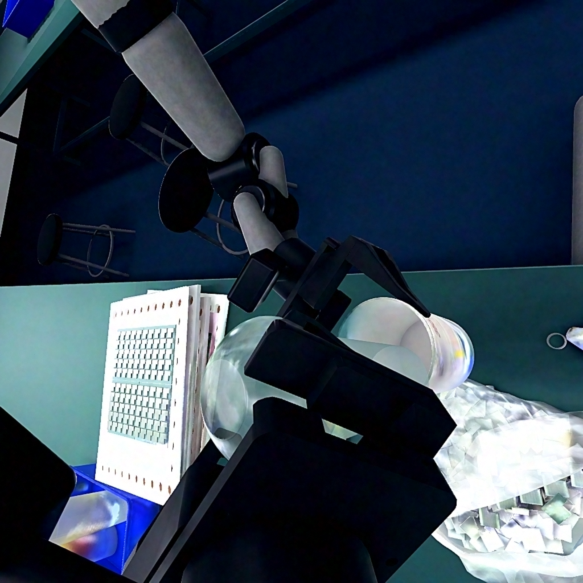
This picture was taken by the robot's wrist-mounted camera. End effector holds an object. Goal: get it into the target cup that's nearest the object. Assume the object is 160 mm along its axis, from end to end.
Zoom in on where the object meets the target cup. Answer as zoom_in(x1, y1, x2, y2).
zoom_in(223, 220, 583, 580)
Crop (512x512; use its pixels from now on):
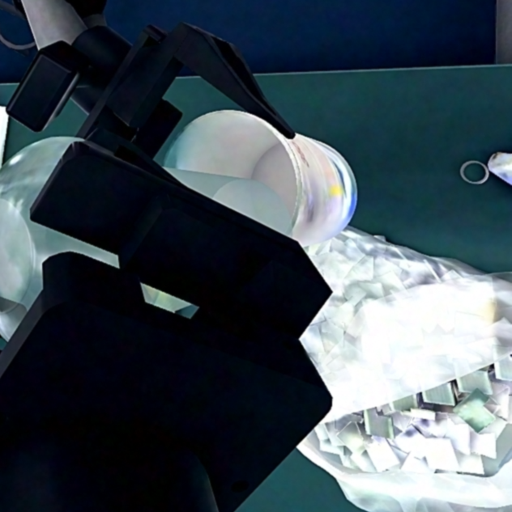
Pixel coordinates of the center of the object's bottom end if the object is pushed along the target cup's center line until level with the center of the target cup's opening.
[250, 227]
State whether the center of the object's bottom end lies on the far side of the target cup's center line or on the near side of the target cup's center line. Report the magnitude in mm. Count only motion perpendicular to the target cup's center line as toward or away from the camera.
near side, 14.8 mm
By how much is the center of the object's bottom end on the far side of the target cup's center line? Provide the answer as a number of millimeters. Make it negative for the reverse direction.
-14.8
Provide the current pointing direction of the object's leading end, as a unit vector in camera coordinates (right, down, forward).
[0.71, 0.10, 0.69]
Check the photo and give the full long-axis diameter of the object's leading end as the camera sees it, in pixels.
101 px
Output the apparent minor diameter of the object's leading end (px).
85 px
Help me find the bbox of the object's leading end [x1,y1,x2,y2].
[205, 178, 292, 277]
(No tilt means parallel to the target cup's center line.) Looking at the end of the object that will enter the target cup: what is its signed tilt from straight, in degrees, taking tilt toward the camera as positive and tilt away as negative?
6°
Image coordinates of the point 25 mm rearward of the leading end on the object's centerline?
[220, 230]
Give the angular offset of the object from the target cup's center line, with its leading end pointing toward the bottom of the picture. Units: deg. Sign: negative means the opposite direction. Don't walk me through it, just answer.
-2
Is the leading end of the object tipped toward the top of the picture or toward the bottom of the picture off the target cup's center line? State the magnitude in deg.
up, 2 degrees
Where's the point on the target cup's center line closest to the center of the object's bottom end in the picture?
[220, 185]
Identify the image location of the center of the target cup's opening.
[223, 186]
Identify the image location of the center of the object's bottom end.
[246, 227]
